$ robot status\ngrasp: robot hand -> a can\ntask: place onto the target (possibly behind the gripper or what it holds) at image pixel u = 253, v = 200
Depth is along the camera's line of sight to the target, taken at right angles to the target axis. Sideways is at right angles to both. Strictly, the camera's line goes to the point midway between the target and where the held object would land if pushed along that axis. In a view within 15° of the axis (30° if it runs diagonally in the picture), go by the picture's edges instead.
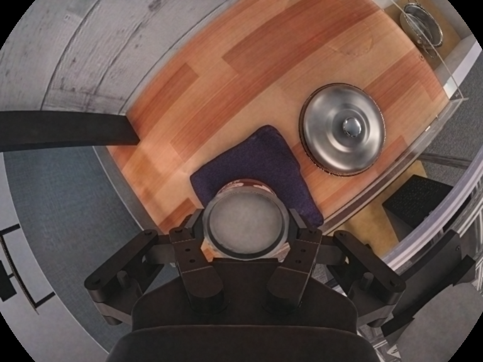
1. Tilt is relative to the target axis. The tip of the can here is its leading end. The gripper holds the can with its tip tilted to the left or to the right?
The tip is tilted to the left.
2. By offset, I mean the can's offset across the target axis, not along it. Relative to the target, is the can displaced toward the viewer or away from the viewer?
Away from the viewer
